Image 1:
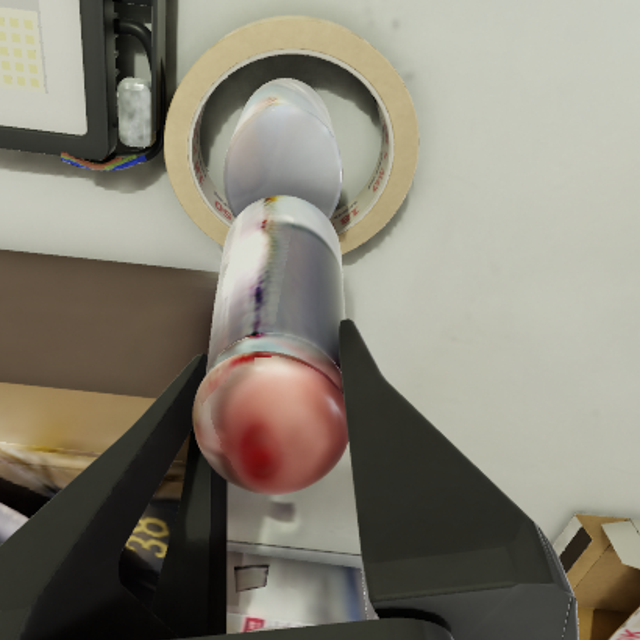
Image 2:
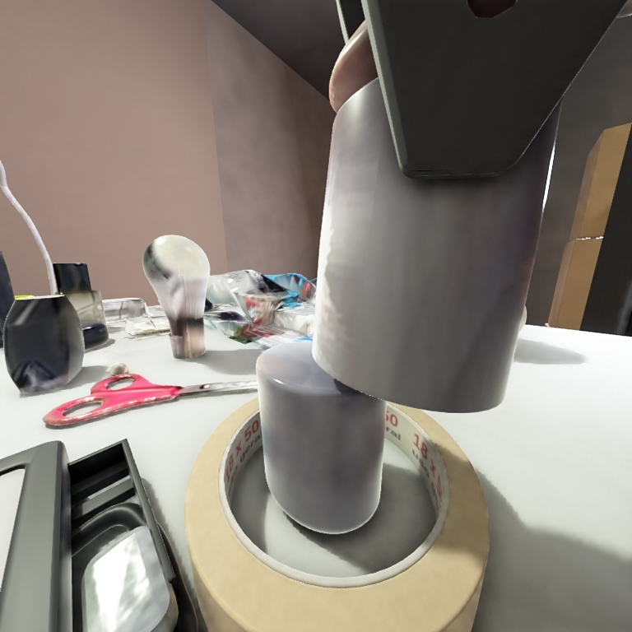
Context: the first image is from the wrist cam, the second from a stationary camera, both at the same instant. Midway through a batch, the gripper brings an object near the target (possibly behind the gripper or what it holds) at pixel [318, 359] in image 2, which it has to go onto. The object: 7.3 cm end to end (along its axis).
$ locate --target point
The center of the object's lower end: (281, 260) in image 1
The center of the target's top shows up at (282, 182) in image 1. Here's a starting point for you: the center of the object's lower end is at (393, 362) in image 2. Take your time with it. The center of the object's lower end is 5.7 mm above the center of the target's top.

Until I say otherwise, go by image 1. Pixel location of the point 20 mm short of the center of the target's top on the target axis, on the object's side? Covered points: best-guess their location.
(281, 208)

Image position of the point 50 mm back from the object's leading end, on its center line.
(276, 373)

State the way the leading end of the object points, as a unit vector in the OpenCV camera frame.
[0.06, -0.54, 0.84]

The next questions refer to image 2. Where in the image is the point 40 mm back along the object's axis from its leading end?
(414, 209)

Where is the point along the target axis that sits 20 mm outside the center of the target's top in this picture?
(317, 304)

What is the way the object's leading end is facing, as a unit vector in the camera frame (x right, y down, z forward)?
[-0.04, 0.96, 0.26]

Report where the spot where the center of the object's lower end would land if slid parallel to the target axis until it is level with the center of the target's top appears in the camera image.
(391, 380)

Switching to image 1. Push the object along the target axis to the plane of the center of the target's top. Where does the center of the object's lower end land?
(282, 251)

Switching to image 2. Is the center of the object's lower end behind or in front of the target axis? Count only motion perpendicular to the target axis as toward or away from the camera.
in front

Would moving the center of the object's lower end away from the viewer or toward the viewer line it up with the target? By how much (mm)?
away, 11.5 mm

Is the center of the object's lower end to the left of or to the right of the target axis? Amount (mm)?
right, 23.5 mm

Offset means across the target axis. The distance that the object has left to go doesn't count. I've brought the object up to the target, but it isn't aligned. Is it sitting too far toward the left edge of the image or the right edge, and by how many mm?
The right edge, 23.5 mm

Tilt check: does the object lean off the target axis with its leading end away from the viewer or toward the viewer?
away

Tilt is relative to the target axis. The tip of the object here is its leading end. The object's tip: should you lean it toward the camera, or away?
toward

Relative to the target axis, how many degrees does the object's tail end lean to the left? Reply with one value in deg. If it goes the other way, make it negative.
-3

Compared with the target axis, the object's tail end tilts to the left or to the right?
right

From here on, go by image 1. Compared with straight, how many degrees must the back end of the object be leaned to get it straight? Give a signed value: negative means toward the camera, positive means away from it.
-4°
